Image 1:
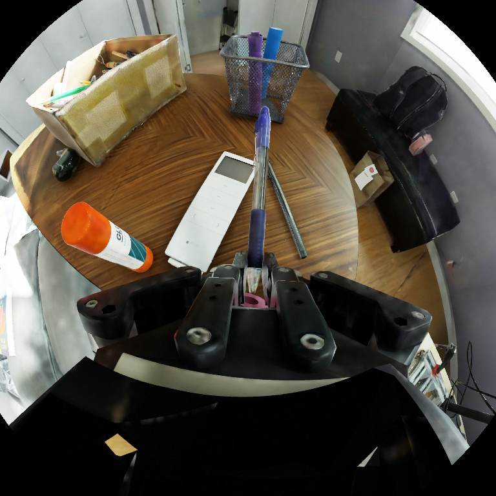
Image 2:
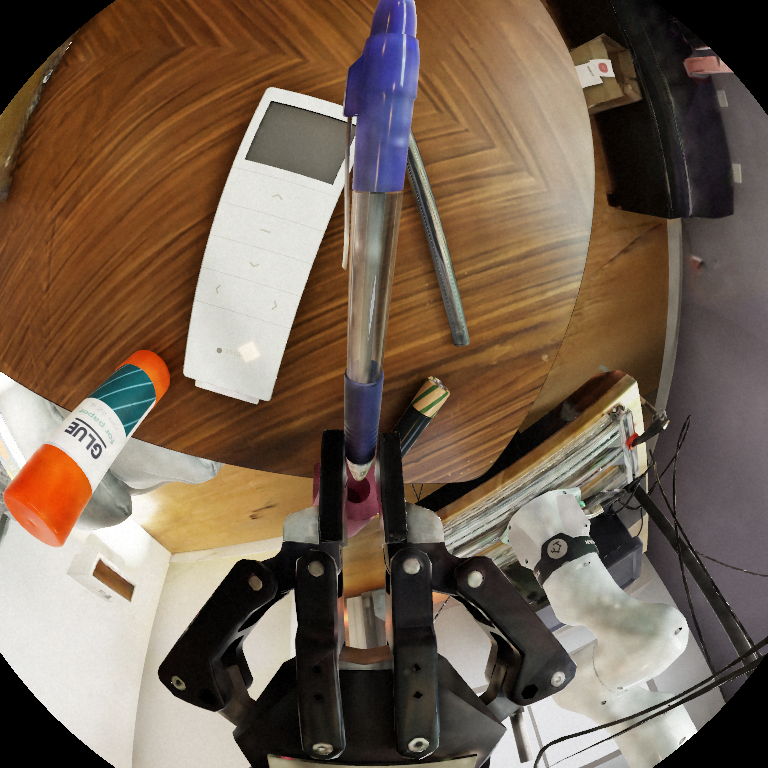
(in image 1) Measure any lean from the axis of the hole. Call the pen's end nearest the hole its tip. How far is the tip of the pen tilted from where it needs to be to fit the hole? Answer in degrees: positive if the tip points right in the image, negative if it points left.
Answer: +13°

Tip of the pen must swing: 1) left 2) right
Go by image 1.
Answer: 1

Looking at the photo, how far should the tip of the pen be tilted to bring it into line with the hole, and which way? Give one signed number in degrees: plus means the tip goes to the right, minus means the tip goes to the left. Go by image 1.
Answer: -13°

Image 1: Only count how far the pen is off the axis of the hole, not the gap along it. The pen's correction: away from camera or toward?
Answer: Toward the camera.

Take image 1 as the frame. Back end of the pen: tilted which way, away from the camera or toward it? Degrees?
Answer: Away from the camera, 5°

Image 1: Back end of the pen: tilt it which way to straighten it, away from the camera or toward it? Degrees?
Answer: Toward the camera, 5°
